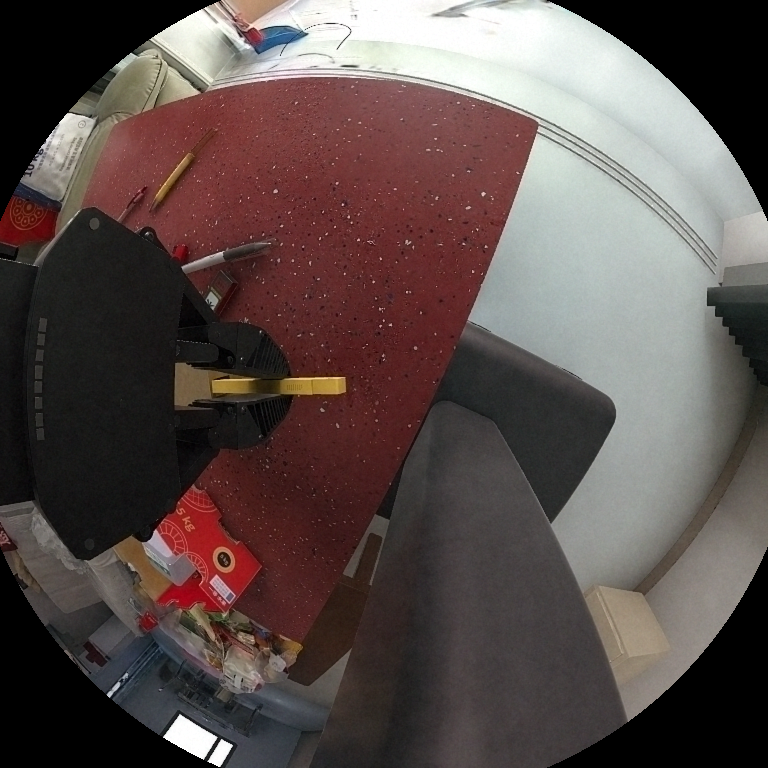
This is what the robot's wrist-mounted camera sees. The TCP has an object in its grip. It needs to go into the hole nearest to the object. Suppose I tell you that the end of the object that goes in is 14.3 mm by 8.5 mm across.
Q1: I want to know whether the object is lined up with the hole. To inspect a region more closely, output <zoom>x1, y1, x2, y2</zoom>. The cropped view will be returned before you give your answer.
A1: <zoom>180, 330, 290, 440</zoom>
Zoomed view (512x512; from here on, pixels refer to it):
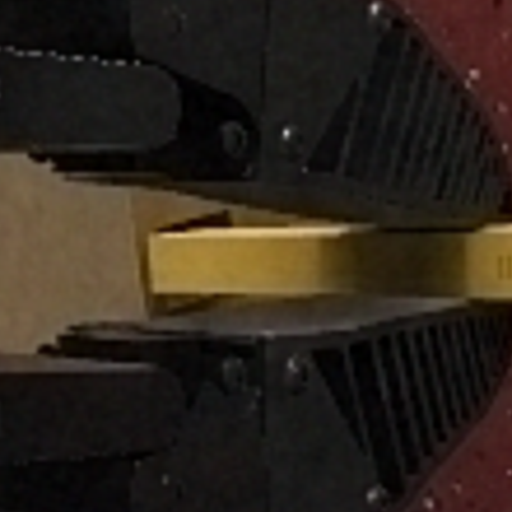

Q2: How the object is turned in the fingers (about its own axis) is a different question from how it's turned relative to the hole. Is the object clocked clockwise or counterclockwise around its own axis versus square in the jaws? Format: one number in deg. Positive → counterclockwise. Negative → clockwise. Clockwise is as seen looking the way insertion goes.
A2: 7
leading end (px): (180, 259)
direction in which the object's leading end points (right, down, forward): [-0.96, 0.00, 0.28]

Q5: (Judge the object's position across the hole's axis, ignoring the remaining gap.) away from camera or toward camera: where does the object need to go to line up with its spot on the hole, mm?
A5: away from camera, 6.3 mm

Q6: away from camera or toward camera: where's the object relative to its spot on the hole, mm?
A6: toward camera, 6.3 mm
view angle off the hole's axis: 47 degrees
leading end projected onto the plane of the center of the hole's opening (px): (174, 259)
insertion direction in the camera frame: [-0.98, 0.02, 0.18]
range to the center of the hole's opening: 23.0 cm

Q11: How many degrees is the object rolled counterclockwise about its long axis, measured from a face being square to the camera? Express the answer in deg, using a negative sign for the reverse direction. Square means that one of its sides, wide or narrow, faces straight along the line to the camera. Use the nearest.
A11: 6
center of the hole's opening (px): (199, 258)
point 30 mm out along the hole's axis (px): (339, 254)

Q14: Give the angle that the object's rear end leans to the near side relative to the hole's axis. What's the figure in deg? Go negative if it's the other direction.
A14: 6
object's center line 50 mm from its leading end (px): (412, 259)
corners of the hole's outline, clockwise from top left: (156, 228), (229, 209), (240, 285), (168, 310)
